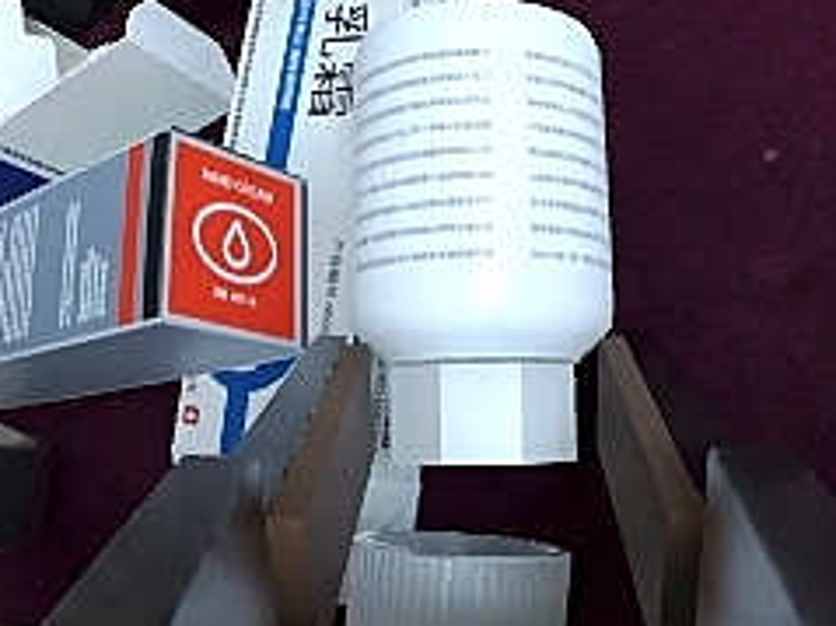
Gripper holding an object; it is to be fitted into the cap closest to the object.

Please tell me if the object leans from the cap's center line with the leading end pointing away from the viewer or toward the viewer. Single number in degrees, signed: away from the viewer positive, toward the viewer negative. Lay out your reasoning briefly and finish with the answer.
Leading end at [483, 461]
50 mm back along its center line: [477, 81]
If it were straight, that would be at [510, 84]
The difference has a component of 1.8 px toward the viewer
At about 2.73 px/mm, that's 1.8 / 2.73 = 0.7 mm
Its rear end leans asin(0.7 / 50) = 1° that way, so its leading end points away from the viewer
Answer: +1

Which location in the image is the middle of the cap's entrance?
[462, 543]

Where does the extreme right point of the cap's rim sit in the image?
[557, 549]

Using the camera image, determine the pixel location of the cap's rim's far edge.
[463, 534]

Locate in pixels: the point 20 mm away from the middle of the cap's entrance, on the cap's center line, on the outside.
[474, 397]

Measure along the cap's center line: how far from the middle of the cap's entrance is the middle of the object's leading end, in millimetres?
11.6 mm

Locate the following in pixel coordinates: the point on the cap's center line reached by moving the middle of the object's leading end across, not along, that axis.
[469, 459]

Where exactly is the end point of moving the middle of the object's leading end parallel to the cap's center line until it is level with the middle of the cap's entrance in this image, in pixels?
[476, 552]
